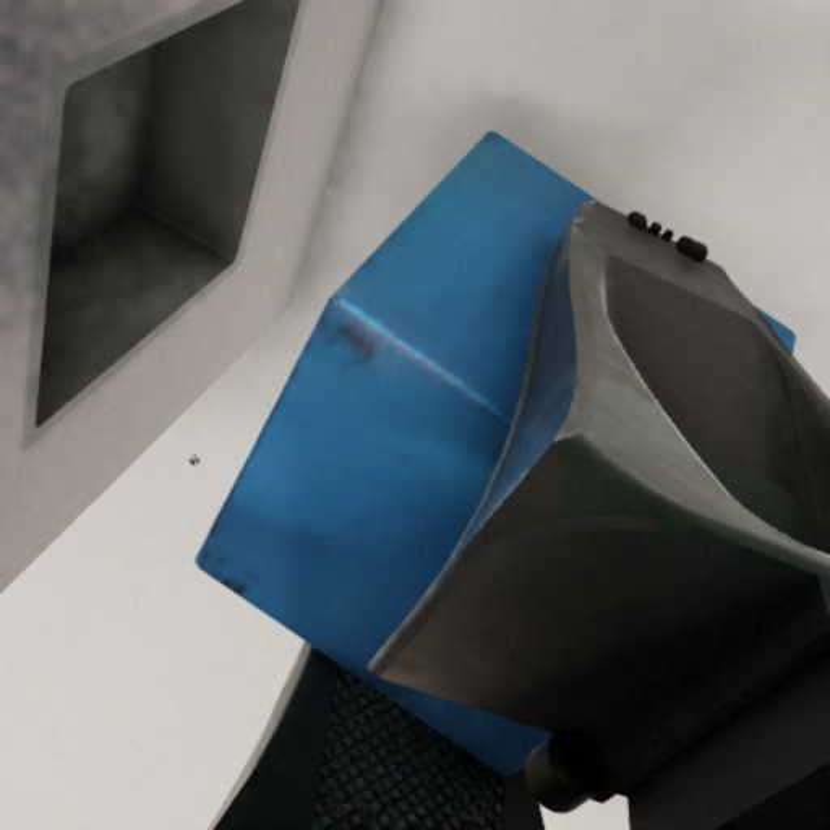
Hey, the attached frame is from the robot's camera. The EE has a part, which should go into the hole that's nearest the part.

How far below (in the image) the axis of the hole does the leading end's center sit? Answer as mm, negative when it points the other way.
5.8
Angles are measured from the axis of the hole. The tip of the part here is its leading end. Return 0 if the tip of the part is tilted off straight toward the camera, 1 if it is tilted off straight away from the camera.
0
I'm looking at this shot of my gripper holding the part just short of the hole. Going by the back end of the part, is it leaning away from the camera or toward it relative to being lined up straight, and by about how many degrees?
Away from the camera, 5°
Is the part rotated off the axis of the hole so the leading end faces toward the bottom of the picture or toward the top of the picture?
up
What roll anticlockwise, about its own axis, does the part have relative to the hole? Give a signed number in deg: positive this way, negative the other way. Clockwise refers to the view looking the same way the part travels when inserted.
-1
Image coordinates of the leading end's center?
[342, 342]
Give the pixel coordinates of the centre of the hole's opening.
[173, 196]
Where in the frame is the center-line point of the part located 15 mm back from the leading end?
[437, 405]
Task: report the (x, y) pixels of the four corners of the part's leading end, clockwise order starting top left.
[491, 125], [352, 367], [189, 565], [327, 297]
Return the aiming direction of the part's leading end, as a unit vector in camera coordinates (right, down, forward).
[-0.83, -0.56, 0.00]
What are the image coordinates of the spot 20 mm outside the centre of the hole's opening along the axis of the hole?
[301, 268]
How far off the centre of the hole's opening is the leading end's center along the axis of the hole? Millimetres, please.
29.7 mm
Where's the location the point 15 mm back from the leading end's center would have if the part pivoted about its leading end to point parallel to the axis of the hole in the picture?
[442, 397]
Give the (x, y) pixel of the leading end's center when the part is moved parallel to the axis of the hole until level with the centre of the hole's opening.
[152, 235]
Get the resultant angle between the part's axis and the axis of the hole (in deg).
7
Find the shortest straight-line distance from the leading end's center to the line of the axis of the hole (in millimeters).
5.8
